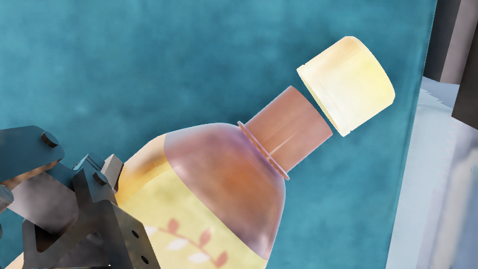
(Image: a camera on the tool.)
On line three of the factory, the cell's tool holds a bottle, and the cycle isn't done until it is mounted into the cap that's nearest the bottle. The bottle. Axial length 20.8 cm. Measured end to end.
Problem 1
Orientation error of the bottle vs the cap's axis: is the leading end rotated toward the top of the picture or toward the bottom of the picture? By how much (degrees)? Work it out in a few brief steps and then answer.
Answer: Leading end at (311, 109)
50 mm back along its center line: (214, 194)
If it were straight, that would be at (207, 180)
The difference has a component of 14.8 px toward the bottom of the picture
At about 2.52 px/mm, that's 14.8 / 2.52 = 5.9 mm
Its back end leans asin(5.9 / 50) = 7° that way, so its leading end points toward the top of the picture
=> 7 degrees up

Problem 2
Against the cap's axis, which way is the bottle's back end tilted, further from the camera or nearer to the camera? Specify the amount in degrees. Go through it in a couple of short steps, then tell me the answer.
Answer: If it were straight, the bottle would be seen about 89° from end-on
It's seen about 84° from end-on
Its back end leans 89 - 84 = 5° nearer to the camera, so its leading end points further from the camera
=> 5 degrees nearer
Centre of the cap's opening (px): (319, 103)
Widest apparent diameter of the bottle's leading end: 65 px
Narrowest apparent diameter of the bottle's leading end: 7 px
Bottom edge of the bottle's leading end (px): (333, 134)
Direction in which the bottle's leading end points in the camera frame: [0.75, -0.66, -0.05]
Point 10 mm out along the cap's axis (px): (297, 117)
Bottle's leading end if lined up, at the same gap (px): (310, 109)
